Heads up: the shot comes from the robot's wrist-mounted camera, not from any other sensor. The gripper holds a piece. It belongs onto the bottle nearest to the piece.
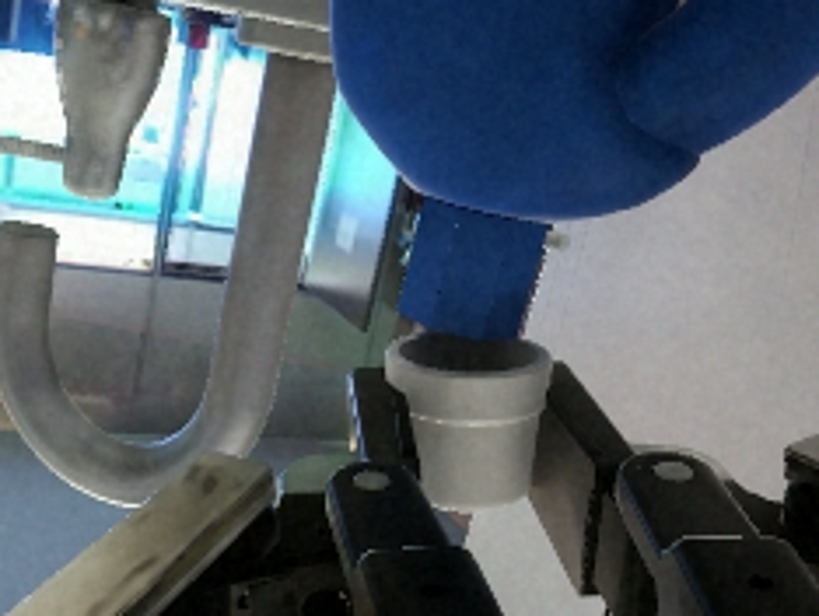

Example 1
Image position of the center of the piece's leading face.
[468, 351]
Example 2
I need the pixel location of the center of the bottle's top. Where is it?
[456, 319]
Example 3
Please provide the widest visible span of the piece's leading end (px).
166 px
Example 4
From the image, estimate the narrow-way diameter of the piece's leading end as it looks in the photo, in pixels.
46 px
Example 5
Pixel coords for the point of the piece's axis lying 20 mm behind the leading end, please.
[462, 469]
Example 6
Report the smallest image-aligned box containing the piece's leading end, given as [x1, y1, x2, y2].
[386, 329, 552, 376]
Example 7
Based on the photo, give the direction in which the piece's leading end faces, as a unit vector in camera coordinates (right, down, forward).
[-0.02, -0.95, -0.32]
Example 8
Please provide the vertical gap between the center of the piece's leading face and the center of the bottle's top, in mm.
3.7 mm
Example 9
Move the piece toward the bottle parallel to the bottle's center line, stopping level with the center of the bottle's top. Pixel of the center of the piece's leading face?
[473, 328]
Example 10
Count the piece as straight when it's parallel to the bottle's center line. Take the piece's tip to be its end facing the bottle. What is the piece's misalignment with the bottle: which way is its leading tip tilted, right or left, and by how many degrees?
Left, 11 degrees
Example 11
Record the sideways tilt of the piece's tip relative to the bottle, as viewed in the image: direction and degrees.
Left, 11°
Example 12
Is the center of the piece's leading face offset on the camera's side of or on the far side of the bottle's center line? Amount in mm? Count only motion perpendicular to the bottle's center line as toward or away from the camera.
Unclear from this view: probably between 10.0 mm to the camera's side and 1.0 mm to the far side. I'd look again from closer, or from another side.
